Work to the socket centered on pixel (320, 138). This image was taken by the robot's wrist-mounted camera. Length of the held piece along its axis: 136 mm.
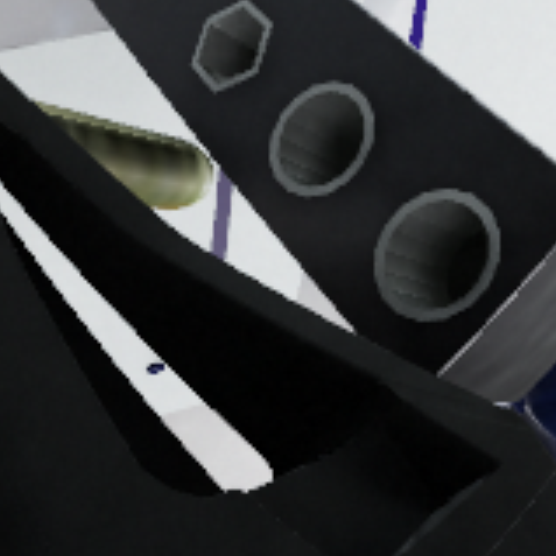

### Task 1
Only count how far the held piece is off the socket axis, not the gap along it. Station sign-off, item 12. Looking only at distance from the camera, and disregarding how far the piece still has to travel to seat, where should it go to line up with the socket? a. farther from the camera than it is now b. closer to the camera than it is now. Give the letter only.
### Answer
b
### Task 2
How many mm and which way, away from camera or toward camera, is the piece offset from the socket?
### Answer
13.8 mm away from the camera.
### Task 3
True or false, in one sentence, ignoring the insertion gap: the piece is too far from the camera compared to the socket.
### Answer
True, it is too far from the camera.
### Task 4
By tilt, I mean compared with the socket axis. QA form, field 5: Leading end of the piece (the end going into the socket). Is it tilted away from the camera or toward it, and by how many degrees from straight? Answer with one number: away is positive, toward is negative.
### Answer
5°
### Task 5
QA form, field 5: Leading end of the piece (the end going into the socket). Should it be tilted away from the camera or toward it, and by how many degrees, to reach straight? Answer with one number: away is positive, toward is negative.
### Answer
-5°
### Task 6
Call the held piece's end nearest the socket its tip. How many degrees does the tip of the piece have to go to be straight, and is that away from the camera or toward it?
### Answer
5°, toward the camera
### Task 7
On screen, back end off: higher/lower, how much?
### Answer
Lower, 7°
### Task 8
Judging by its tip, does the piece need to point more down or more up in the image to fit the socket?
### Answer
down
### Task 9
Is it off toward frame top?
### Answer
No
